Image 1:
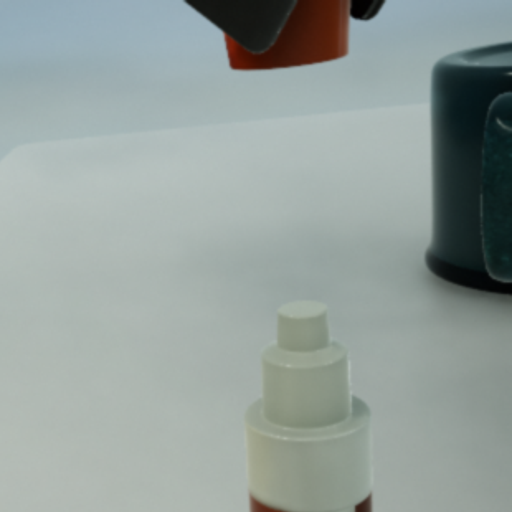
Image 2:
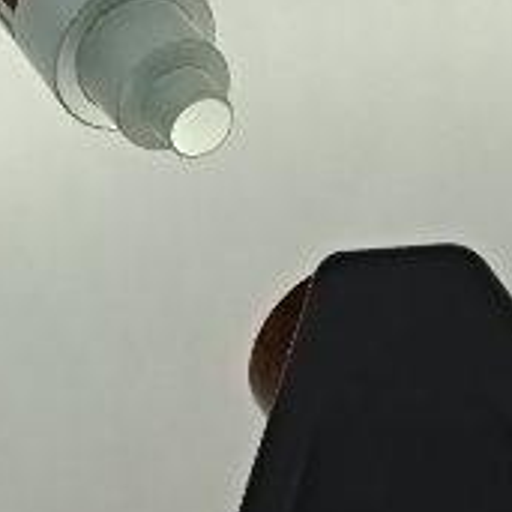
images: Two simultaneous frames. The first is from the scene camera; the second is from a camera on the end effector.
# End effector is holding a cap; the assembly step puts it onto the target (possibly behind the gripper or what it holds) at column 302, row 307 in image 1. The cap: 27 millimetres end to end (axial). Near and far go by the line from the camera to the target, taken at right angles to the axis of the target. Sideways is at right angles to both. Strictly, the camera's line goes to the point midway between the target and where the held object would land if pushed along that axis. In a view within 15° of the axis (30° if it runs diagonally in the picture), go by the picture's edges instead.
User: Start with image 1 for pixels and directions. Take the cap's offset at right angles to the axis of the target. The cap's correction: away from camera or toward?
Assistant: Toward the camera.

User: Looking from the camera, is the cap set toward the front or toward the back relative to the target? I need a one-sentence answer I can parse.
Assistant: It is set toward the back.

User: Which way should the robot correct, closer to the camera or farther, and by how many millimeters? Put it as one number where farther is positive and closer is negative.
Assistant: -4.9 mm
